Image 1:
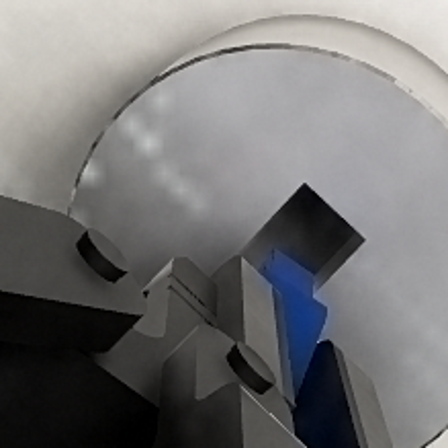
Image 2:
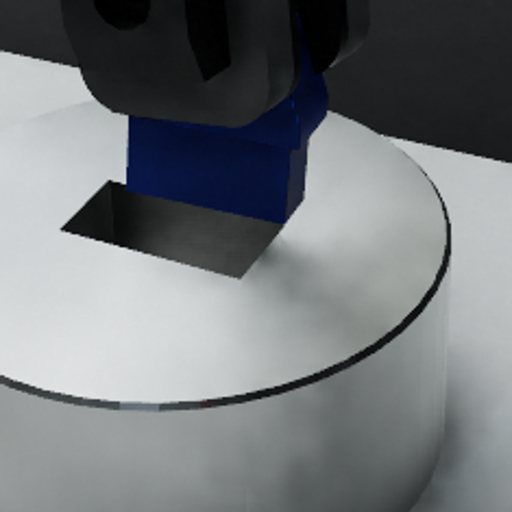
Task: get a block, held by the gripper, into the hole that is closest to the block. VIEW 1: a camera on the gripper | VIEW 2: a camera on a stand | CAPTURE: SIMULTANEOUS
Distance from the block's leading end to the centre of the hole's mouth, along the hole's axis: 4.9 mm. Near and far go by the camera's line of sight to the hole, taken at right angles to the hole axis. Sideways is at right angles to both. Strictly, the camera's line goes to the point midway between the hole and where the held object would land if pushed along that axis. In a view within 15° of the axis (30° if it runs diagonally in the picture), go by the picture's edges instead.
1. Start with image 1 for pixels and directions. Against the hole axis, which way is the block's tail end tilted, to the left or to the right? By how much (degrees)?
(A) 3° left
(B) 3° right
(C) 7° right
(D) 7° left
C

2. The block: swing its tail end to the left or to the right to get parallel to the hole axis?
Left

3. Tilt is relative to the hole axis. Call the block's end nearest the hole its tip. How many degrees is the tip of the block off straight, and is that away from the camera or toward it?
4°, toward the camera

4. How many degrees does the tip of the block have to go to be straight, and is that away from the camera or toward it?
4°, away from the camera

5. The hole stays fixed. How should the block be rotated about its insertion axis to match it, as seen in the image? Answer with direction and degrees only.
clockwise 7 degrees

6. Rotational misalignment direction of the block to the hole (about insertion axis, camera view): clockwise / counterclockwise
counterclockwise

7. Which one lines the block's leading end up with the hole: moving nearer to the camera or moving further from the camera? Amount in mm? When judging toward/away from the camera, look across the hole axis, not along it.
Nearer, 5 mm

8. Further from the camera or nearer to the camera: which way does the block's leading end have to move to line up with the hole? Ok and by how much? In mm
Nearer, 5 mm
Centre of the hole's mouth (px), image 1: [279, 269]
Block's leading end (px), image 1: [256, 313]
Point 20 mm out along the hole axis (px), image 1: [253, 322]
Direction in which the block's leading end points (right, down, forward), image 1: [0.10, -0.20, 0.97]
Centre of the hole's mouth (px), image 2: [171, 227]
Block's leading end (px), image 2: [214, 194]
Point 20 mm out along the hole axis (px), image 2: [161, 68]
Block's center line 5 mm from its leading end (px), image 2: [217, 152]
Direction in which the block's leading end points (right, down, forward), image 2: [-0.04, 0.87, 0.48]
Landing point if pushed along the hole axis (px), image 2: [216, 232]
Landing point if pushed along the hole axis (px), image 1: [262, 301]
